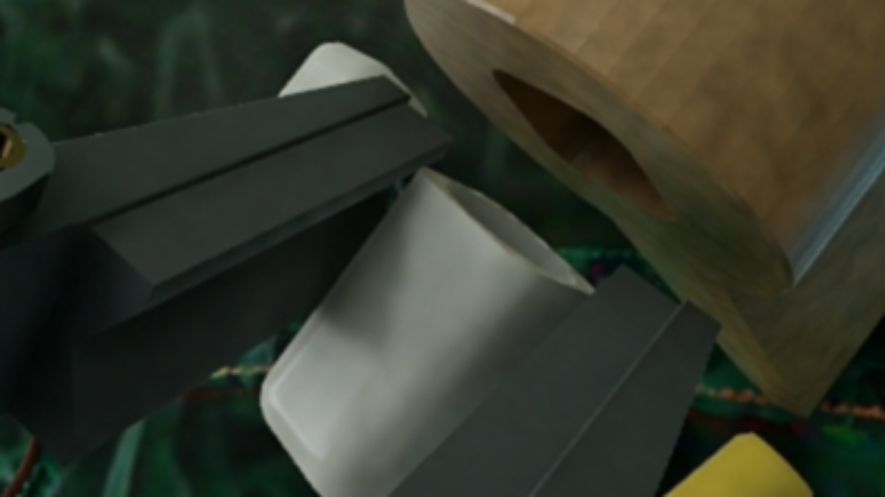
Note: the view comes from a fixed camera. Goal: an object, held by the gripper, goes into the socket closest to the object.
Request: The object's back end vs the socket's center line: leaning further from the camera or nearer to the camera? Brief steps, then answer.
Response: If it were straight, the object would be seen about 83° from end-on
It's seen about 98° from end-on
Its back end leans 98 - 83 = 15° further from the camera, so its leading end points nearer to the camera
=> Further
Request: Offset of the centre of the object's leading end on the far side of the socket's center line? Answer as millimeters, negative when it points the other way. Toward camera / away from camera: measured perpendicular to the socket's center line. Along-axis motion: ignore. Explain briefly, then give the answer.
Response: Leading end at (510, 229), socket at (581, 144)
Gap along the axis ≈ 14.0 mm
Pushed straight in, it lands at (586, 136)
Its miss has a component of 9.2 px nearer to the camera
Scale that way ≈ 1.85 px/mm
Offset = 9.2 / 1.85 = 5.0 mm
=> -5.0
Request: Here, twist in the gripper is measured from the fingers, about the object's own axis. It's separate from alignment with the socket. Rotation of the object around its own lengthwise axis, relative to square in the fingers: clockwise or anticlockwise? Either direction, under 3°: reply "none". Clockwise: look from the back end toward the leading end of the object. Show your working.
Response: Across its leading end, its midline runs from (456, 181) to (571, 283)
Square in the fingers, that would run from (442, 176) to (582, 285)
So it's rolled about 22° anticlockwise
=> Anticlockwise
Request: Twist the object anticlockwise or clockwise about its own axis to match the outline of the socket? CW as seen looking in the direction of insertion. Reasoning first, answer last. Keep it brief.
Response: Across its leading end, its midline runs from (456, 181) to (571, 283)
Matched to the socket, that would run from (462, 184) to (565, 280)
So it's rolled about 7° clockwise
=> Anticlockwise
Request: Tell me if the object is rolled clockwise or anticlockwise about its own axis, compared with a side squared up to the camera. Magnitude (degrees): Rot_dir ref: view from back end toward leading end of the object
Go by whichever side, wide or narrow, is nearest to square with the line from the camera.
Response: Anticlockwise, 31°
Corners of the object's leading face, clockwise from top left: (405, 157), (501, 203), (613, 301), (522, 263)
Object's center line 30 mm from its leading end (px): (359, 434)
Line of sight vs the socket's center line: 78°
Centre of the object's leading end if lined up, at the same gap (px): (509, 235)
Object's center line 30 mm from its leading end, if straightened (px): (340, 439)
